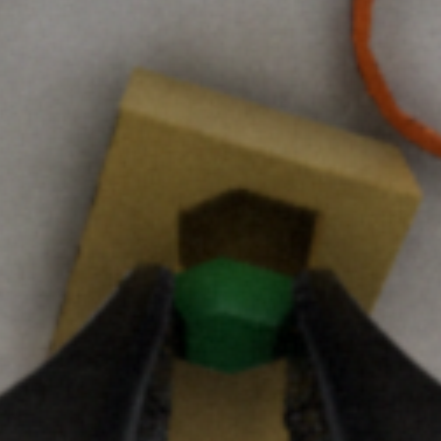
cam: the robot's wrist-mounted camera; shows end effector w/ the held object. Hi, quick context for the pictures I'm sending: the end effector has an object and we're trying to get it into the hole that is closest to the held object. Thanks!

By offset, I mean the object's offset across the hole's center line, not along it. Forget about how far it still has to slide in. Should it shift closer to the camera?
Yes
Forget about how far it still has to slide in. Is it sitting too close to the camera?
No
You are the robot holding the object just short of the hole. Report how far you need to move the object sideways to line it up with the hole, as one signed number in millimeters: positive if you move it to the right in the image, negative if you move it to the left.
+2.5 mm
